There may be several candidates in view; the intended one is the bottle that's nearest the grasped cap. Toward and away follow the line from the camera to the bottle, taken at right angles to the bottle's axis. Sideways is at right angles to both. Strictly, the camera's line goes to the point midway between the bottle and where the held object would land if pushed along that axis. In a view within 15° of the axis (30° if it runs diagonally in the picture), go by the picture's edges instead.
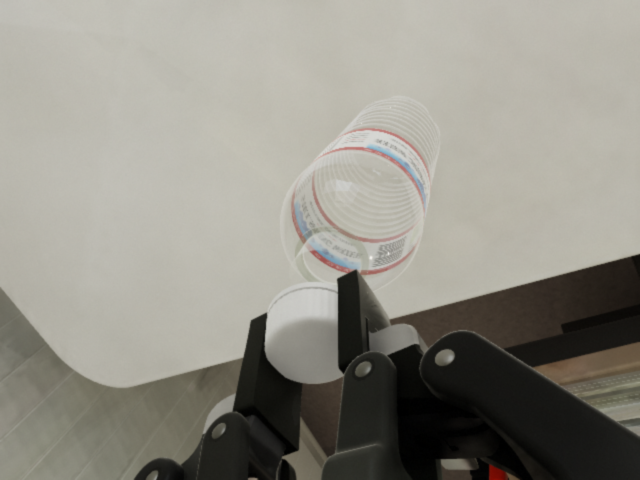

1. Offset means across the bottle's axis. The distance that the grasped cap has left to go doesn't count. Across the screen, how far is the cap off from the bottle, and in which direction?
3 mm to the right
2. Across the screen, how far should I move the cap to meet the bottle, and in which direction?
3 mm to the left
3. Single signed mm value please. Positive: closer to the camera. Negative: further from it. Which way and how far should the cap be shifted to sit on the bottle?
-5
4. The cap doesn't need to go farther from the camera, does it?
Yes, it does.
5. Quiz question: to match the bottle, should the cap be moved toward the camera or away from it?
Away from it
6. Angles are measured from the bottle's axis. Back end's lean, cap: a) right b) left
a
